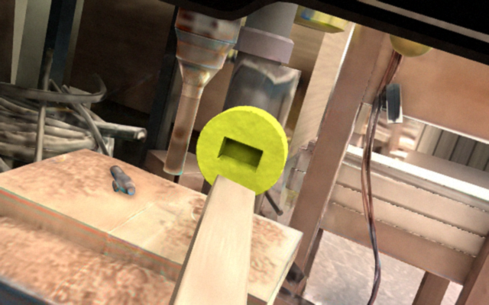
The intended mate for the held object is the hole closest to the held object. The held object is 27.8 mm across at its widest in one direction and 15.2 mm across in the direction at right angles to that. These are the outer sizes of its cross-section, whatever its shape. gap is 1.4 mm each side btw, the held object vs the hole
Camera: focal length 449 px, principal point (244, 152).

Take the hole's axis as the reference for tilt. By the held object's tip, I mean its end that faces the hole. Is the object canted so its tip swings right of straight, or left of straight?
Left
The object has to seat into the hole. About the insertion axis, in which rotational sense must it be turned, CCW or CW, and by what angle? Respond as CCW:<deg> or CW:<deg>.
CCW:7
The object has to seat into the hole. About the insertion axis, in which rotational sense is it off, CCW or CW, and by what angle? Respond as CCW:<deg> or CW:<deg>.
CW:7
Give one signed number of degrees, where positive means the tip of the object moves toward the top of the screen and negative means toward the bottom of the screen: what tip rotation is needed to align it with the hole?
-4
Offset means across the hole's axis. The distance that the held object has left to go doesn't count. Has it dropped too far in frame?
Yes
